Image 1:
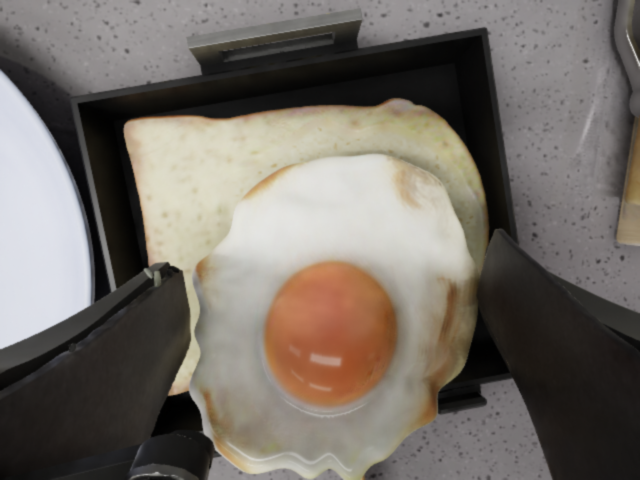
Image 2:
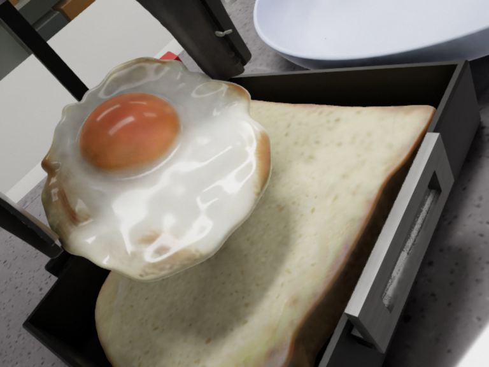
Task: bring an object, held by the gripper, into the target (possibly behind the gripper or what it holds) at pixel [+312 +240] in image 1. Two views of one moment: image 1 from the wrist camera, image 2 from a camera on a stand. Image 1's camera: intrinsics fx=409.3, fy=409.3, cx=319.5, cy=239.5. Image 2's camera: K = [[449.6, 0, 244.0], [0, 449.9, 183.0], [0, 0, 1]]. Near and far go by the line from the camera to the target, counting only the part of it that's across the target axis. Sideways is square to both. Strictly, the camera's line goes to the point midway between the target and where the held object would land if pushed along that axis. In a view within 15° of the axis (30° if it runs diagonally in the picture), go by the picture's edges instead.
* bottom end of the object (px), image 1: [334, 303]
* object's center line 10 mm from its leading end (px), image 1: [331, 299]
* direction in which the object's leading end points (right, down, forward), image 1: [0.11, 0.26, 0.96]
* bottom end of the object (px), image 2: [149, 157]
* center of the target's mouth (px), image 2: [225, 202]
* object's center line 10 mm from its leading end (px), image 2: [140, 139]
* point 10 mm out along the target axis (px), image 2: [212, 187]
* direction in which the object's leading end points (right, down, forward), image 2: [0.17, 0.61, 0.77]
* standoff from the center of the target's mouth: 28.2 mm
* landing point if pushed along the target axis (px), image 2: [190, 202]
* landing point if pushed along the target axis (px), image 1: [329, 288]
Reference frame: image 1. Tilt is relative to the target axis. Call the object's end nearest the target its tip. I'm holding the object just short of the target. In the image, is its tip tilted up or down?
Down
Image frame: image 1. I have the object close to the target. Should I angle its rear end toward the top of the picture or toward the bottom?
Bottom
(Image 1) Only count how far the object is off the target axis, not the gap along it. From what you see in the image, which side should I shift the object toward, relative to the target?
The left
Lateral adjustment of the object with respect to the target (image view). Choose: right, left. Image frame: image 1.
Left
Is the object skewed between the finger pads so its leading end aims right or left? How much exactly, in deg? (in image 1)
5 deg right
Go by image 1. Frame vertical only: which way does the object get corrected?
Toward the top
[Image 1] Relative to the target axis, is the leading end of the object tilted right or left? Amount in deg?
8 deg right
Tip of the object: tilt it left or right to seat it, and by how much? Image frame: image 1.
Left by 8°
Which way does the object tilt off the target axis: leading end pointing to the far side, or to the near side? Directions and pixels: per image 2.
far side
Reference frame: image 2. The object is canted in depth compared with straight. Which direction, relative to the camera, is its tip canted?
Away from the camera
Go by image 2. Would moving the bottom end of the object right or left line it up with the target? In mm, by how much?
10.5 mm right
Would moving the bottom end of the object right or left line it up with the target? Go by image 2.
right
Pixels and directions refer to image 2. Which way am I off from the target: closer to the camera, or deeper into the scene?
Deeper into the scene.
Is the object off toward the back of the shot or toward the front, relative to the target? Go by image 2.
Toward the back
